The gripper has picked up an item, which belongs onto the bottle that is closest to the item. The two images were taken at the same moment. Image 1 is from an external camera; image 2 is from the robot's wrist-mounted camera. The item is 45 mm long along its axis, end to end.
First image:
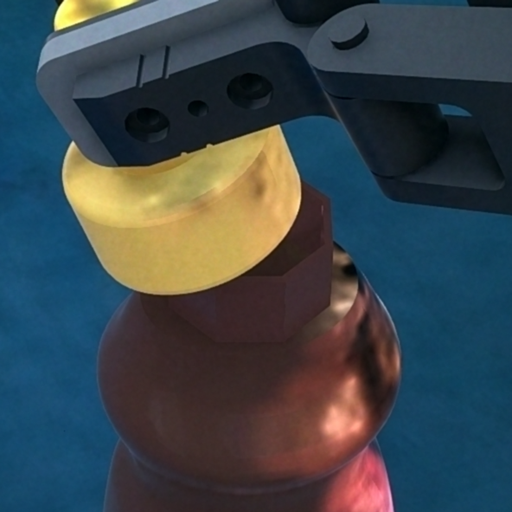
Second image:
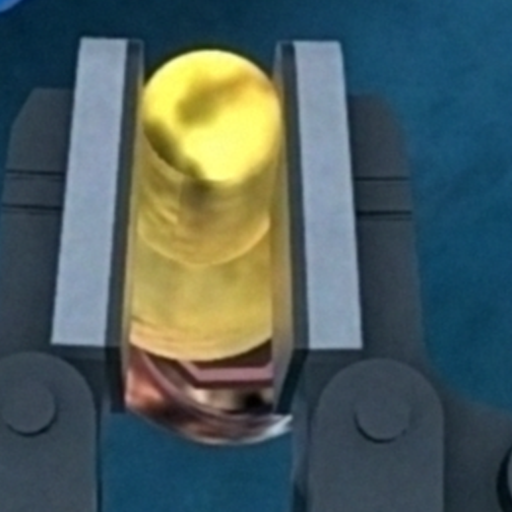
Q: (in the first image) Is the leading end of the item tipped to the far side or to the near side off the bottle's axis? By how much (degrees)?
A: near side, 2°
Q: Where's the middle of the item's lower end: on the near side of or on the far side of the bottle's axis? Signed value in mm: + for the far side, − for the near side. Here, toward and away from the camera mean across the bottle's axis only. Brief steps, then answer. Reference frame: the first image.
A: Leading end at [200, 220], bottle at [250, 222]
Gap along the axis ≈ 5.7 mm
Pushed straight on, it lands at [201, 245]
Its miss has a component of 22.0 px to the near side
Scale that way ≈ 4.23 px/mm
Offset = 22.0 / 4.23 = 5.2 mm
Answer: -5.2
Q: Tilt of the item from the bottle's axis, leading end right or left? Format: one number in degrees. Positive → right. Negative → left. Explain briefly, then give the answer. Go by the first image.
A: Leading end at [200, 220]
30 mm back along its center line: [137, 82]
If it were straight, that would be at [197, 79]
The difference has a component of 59.9 px left
At about 6.56 px/mm, that's 59.9 / 6.56 = 9.1 mm
Its back end leans asin(9.1 / 30) = 18° that way, so its leading end points right
Answer: +18
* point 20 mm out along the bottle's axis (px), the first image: [250, 133]
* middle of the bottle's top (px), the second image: [233, 296]
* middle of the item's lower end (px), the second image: [196, 240]
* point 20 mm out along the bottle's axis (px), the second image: [238, 303]
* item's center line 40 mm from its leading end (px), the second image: [209, 132]
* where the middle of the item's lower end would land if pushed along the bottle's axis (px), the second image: [196, 240]
